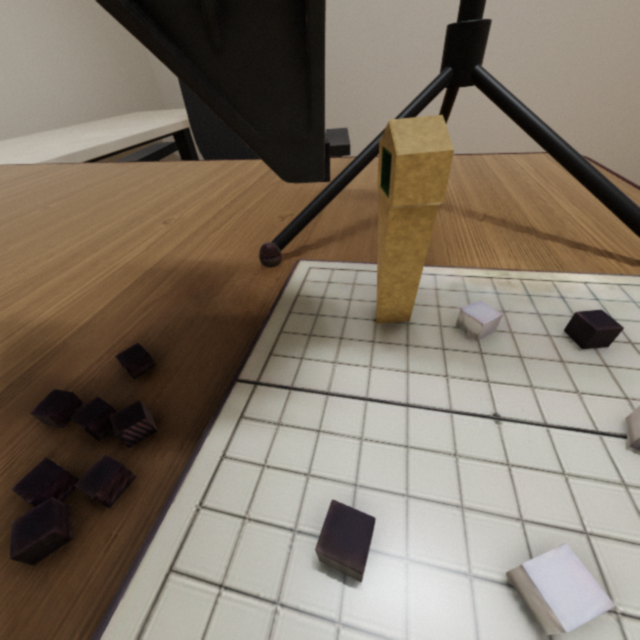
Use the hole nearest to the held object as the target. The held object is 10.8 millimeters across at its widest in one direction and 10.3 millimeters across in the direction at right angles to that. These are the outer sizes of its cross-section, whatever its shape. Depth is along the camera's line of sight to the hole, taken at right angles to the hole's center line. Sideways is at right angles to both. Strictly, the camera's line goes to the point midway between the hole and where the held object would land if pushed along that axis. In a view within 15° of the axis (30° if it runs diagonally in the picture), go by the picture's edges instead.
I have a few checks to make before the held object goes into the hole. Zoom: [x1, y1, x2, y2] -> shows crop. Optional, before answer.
[300, 100, 440, 240]
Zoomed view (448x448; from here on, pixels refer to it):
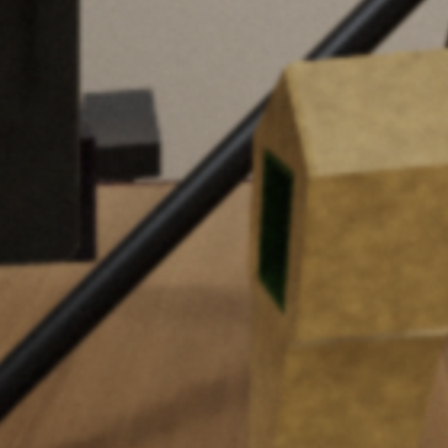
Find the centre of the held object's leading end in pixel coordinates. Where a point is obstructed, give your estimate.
[93, 189]
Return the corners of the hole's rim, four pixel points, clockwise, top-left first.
[265, 155], [292, 179], [283, 306], [258, 272]
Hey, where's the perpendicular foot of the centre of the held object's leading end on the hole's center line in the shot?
[96, 246]
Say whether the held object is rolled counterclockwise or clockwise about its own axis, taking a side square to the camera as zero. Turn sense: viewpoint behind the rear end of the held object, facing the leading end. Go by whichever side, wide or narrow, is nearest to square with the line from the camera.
clockwise
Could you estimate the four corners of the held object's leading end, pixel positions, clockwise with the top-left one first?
[88, 118], [95, 137], [97, 261], [90, 233]
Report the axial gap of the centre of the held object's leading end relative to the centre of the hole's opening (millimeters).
17.5
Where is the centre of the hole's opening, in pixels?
[274, 230]
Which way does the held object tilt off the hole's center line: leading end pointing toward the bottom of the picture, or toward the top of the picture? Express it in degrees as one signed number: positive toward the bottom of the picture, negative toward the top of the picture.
2
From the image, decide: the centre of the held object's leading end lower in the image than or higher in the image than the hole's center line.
higher
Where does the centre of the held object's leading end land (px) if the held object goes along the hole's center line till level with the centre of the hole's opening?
[274, 172]
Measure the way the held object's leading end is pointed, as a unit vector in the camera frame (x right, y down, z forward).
[1.00, -0.06, 0.01]
